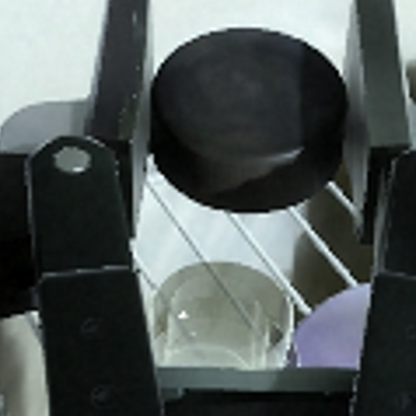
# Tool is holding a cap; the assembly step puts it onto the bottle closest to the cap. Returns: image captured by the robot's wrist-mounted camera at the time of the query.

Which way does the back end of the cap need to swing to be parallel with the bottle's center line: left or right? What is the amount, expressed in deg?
Right, 4 deg

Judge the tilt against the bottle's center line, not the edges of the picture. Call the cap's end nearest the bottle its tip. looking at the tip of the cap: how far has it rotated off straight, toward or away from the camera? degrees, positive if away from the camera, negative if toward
+10°

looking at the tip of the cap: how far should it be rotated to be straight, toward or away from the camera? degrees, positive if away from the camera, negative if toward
-10°

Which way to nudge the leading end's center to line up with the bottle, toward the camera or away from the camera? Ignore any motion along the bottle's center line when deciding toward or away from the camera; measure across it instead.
Toward

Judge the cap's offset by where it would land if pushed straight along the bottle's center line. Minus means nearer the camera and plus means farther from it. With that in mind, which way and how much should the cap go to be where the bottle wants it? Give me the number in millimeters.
-2.0 mm
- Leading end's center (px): (246, 142)
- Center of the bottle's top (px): (223, 304)
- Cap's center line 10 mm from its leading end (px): (249, 95)
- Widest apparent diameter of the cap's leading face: 193 px
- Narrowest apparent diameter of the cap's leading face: 138 px
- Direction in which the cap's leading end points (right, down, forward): [-0.04, 0.69, 0.72]
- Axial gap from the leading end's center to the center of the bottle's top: 33.2 mm
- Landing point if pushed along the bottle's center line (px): (224, 296)
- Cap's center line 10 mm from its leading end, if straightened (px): (254, 89)
